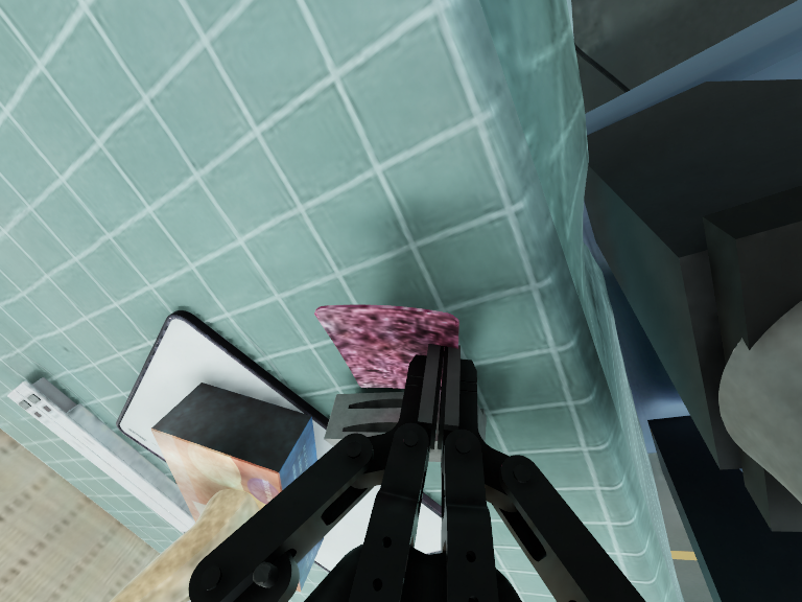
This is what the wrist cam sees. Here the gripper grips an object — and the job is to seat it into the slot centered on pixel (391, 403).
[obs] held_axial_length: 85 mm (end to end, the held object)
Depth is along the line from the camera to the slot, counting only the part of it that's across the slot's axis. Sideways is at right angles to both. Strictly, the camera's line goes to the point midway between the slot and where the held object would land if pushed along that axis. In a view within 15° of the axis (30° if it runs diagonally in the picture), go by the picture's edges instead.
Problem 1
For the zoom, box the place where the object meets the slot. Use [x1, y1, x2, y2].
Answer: [200, 210, 480, 490]
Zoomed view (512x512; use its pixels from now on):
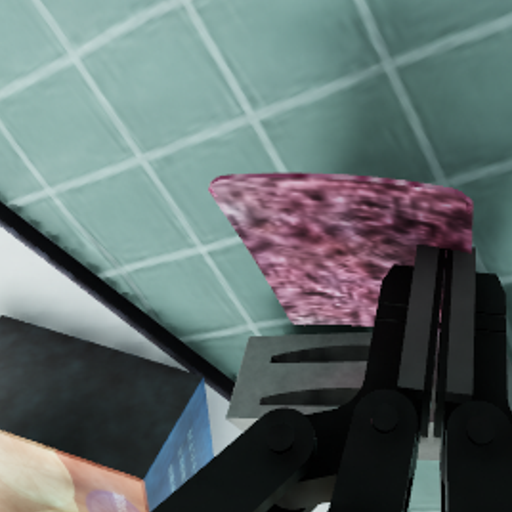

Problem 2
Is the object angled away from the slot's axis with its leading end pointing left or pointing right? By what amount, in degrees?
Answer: Left, 6 degrees

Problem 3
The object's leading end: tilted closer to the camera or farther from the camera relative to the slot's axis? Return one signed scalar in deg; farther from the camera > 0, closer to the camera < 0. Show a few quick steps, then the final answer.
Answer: Leading end at (379,328)
50 mm back along its center line: (357,258)
If it were straight, that would be at (312,238)
The difference has a component of 39.1 px closer to the camera
At about 2.94 px/mm, that's 39.1 / 2.94 = 13.3 mm
Its back end leans asin(13.3 / 50) = 15° that way, so its leading end points farther from the camera
Final answer: 15

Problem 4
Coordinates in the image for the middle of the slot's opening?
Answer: (348,353)

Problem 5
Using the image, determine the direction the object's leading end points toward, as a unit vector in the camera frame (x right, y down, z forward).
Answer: [0.12, 0.56, 0.82]

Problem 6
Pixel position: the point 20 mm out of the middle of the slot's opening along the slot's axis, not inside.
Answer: (323,324)

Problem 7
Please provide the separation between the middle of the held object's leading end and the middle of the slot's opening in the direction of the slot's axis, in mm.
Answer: 6.6 mm

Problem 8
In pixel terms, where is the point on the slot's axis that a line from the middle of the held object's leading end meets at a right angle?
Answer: (340,344)

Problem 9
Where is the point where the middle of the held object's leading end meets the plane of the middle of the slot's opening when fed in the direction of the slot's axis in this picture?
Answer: (386,338)
